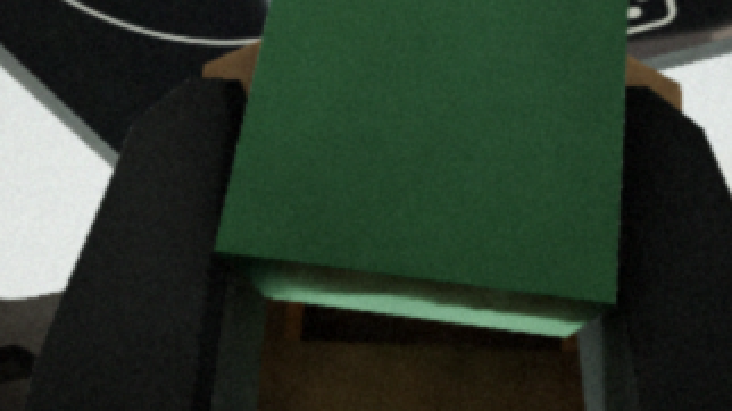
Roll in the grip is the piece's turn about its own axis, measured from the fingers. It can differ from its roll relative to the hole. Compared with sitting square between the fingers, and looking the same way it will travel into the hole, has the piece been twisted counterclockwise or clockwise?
clockwise

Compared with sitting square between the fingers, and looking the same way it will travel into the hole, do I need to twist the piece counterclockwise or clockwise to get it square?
counterclockwise

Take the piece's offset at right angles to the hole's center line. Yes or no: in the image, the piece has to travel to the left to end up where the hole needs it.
No

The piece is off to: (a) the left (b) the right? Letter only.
a

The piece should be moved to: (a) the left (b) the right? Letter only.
b

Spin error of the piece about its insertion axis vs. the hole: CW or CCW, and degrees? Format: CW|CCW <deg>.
CW 5

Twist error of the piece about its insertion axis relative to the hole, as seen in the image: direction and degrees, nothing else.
clockwise 5°
